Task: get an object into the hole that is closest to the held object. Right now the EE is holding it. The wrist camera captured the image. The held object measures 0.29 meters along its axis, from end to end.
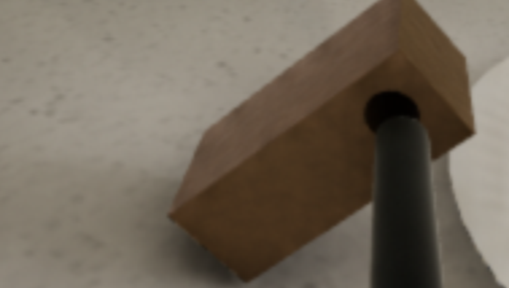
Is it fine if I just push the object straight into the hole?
No. Swing the object's back end 7° farther from the camera, pivoting on its leading end. Move the object 2.1 mm left and 0.7 mm farther from the camera. Then slide it straight in.
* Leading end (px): (402, 139)
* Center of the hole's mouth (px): (391, 115)
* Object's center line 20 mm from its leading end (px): (402, 196)
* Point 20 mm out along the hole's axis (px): (389, 176)
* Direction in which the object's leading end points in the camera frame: [0.00, -0.34, 0.94]
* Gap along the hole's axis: 9.5 mm
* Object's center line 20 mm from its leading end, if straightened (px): (400, 208)
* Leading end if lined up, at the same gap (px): (390, 142)
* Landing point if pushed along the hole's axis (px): (402, 112)
